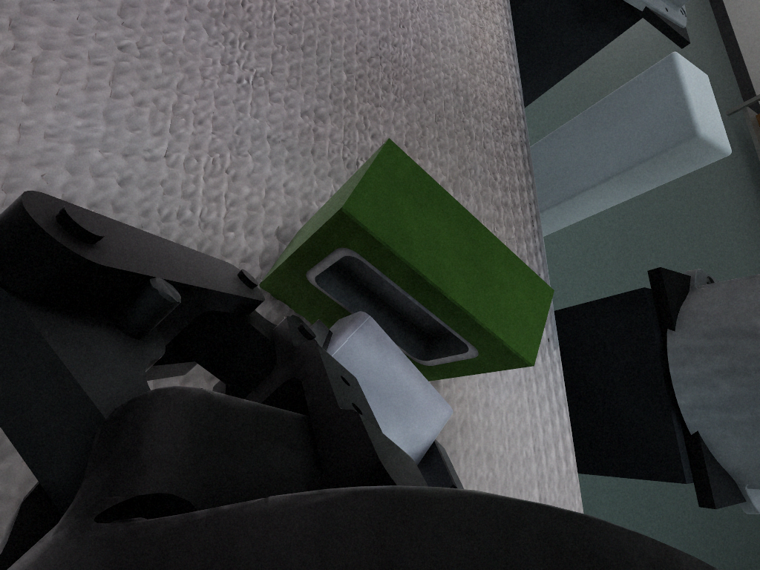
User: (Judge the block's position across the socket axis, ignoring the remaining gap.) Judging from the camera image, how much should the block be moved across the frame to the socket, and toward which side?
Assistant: 9 mm toward the left
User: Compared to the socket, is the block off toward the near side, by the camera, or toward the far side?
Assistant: Toward the far side, 17 mm.
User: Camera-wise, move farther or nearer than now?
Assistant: Nearer
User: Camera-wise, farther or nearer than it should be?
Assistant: Farther
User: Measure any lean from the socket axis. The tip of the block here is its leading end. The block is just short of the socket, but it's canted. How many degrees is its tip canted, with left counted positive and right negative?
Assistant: -13.6°
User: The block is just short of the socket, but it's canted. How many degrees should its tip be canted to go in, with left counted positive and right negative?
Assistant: +13.6°
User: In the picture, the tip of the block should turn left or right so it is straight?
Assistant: left
